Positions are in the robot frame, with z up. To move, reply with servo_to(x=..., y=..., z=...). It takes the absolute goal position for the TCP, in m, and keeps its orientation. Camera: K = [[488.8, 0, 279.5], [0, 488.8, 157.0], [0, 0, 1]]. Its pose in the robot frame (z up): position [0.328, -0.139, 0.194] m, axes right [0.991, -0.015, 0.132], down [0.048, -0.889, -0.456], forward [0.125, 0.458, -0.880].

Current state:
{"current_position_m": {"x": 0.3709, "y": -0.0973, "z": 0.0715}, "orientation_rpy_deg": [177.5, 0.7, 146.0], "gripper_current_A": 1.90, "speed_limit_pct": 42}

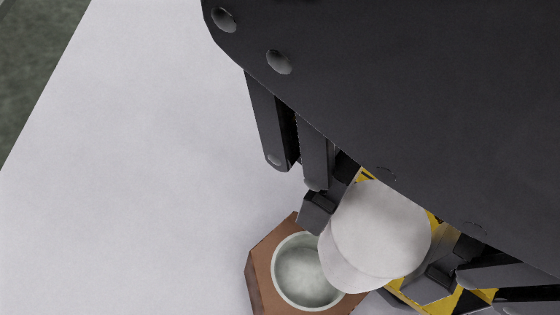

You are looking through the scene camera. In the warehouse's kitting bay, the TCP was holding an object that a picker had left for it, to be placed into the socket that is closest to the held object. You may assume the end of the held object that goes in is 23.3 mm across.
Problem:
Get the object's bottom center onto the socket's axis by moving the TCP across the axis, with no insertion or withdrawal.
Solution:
servo_to(x=0.3606, y=-0.0977, z=0.0715)

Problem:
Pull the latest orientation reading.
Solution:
[177.5, 0.7, 146.0]
